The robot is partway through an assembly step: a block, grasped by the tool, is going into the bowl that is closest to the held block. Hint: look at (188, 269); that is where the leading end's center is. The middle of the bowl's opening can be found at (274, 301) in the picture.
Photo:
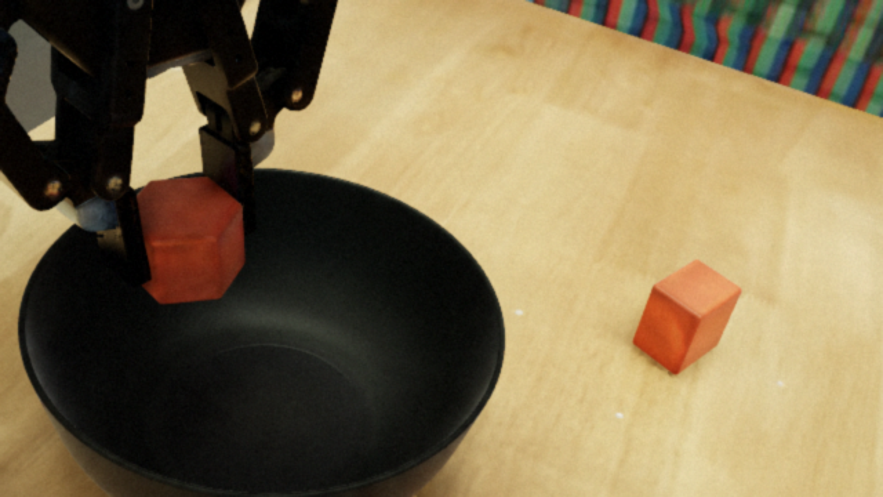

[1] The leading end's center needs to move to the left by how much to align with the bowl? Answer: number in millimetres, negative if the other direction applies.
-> -31
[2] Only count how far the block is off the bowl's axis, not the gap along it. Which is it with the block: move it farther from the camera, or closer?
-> Move it closer to the camera, 8 mm.
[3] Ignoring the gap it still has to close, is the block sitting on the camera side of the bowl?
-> No
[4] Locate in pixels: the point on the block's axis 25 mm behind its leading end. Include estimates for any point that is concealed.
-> (183, 215)
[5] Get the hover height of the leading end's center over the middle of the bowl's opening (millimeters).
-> 7 mm
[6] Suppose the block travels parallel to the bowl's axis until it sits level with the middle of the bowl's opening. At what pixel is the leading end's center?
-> (188, 284)
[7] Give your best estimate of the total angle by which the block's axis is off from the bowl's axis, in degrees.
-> 4°
